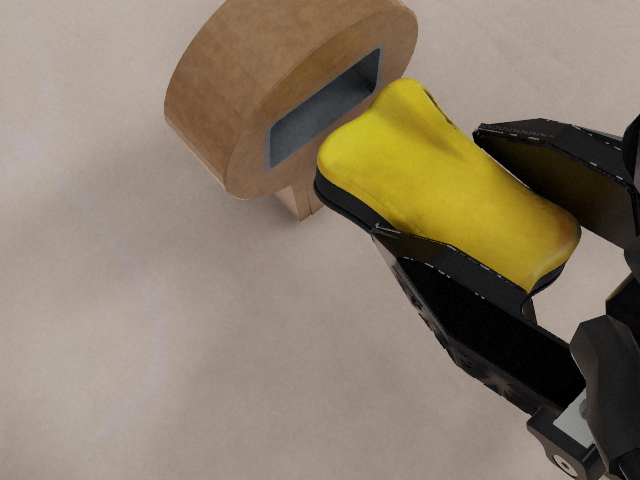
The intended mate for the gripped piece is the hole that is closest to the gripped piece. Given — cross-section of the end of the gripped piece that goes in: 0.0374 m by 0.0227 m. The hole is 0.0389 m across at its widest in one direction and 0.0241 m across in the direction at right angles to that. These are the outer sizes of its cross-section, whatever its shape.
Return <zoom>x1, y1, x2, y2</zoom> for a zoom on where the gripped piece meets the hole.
<zoom>150, 0, 530, 380</zoom>
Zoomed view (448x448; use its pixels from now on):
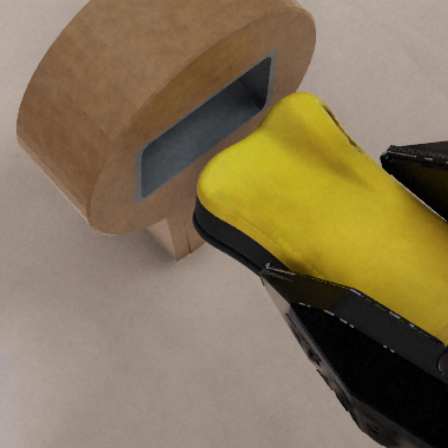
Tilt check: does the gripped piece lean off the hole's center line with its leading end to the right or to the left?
left
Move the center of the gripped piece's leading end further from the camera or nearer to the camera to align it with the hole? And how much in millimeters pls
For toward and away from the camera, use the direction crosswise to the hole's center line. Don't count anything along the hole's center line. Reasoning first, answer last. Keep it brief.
Leading end at [239, 150], hole at [206, 127]
Gap along the axis ≈ 8.0 mm
Pushed straight in, it lands at [216, 126]
Its miss has a component of 6.3 px further from the camera
Scale that way ≈ 1.53 px/mm
Offset = 6.3 / 1.53 = 4.1 mm
Answer: 4.1 mm nearer
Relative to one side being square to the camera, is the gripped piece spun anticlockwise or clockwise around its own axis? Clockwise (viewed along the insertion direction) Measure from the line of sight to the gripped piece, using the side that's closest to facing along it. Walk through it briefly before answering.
Across its leading end, its midline runs from [190, 192] to [286, 108]
Square to the camera, that would run from [193, 201] to [285, 97]
So it's rolled about 24° clockwise
Answer: clockwise
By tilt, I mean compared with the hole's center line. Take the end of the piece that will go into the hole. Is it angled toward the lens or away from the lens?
Toward the lens
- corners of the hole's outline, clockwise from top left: [140, 150], [273, 52], [265, 107], [141, 200]
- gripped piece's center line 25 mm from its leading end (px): [318, 221]
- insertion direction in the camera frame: [-0.65, -0.70, 0.28]
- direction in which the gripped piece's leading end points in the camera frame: [-0.71, -0.66, 0.24]
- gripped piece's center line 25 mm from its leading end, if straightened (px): [312, 225]
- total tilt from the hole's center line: 4 degrees
